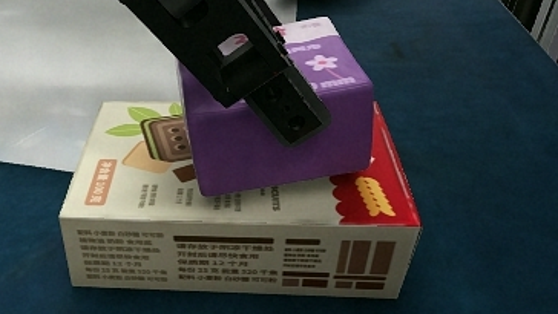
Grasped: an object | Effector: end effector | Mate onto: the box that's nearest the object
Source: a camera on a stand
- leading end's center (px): (267, 140)
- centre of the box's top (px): (234, 152)
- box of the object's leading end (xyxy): [184, 89, 371, 201]
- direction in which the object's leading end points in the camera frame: [0.19, 0.77, 0.61]
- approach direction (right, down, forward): [0.06, 0.79, 0.60]
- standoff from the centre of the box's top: 6.1 mm
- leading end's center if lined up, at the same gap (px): (234, 142)
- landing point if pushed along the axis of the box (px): (266, 150)

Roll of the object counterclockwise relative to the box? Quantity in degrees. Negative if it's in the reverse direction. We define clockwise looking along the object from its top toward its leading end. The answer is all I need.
9

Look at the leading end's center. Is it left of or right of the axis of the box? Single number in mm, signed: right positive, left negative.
15.4

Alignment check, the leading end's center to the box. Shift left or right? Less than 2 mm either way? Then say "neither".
left

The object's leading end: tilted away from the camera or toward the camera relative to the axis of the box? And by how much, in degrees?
away, 2 degrees

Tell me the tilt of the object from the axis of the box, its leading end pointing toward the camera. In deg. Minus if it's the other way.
-2

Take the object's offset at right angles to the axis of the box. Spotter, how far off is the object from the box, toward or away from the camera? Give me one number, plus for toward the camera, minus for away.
-2.5 mm

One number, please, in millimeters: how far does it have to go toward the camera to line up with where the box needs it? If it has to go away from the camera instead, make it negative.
+2.5 mm

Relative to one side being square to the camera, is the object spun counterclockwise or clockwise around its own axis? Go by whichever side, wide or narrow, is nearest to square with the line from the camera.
counterclockwise

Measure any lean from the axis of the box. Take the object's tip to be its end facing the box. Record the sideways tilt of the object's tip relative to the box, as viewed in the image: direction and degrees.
Right, 7°

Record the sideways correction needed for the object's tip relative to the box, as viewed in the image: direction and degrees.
Left, 7°
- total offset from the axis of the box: 15.6 mm
